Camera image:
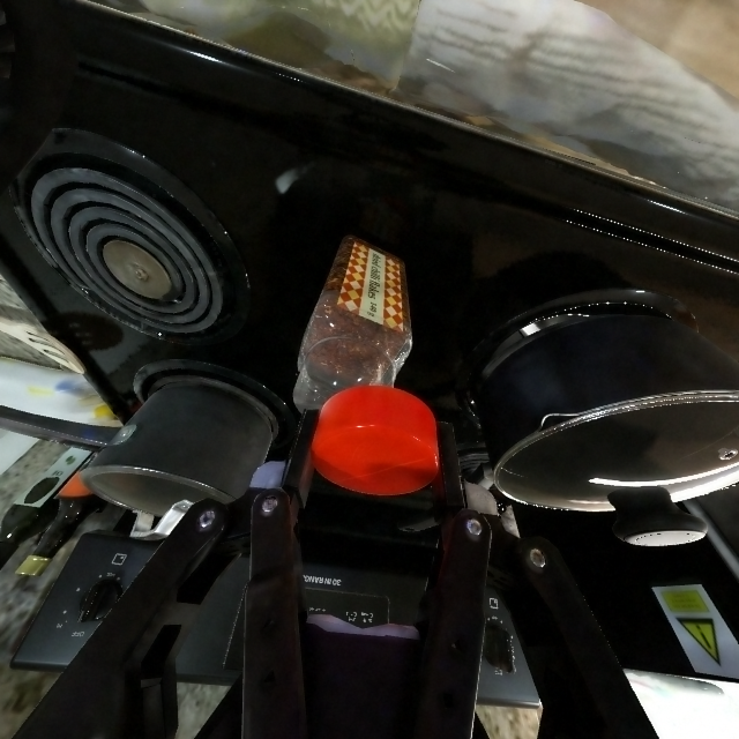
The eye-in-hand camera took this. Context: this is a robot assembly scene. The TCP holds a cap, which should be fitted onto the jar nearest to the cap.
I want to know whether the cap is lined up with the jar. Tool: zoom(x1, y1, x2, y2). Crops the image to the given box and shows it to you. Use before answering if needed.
zoom(230, 200, 560, 530)
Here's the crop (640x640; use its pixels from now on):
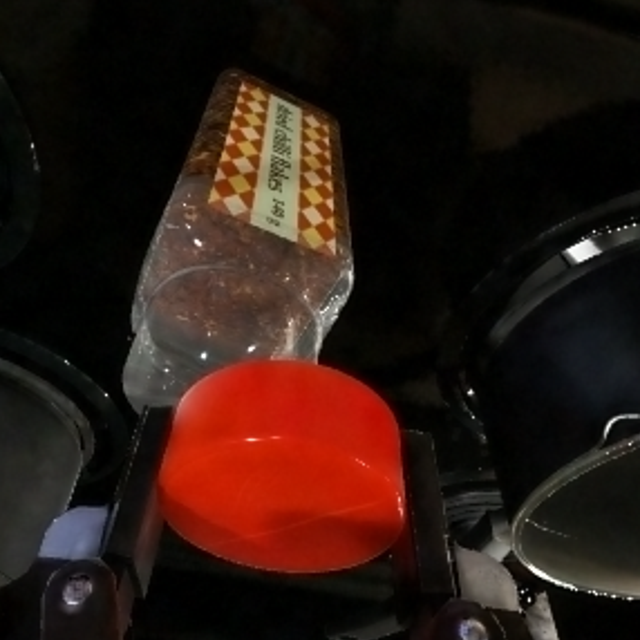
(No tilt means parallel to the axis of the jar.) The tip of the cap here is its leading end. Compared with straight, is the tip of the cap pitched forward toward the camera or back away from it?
The tip is pitched back away from the camera.
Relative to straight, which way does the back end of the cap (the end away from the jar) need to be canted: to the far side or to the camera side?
Far side
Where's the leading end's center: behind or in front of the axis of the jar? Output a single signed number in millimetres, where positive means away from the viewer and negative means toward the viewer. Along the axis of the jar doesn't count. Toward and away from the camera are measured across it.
3.6
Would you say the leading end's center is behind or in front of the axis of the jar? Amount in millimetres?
3.6 mm behind
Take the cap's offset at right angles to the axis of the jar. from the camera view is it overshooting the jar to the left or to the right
to the right
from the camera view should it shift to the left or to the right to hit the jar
to the left
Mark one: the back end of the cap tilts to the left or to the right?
left
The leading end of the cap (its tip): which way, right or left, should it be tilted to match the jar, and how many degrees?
Left, 2°
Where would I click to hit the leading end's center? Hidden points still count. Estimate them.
x=284, y=437
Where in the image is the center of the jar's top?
x=220, y=398
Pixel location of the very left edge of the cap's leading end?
x=174, y=421
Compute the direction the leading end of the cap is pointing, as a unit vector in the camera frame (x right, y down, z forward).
[0.10, -0.65, 0.75]
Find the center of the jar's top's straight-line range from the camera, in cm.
13.1 cm
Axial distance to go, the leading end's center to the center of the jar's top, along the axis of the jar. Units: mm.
7.1 mm
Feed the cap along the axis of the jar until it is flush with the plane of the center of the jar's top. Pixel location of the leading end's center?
x=286, y=414
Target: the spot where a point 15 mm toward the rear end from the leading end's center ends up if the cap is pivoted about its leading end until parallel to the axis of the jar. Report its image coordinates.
x=281, y=492
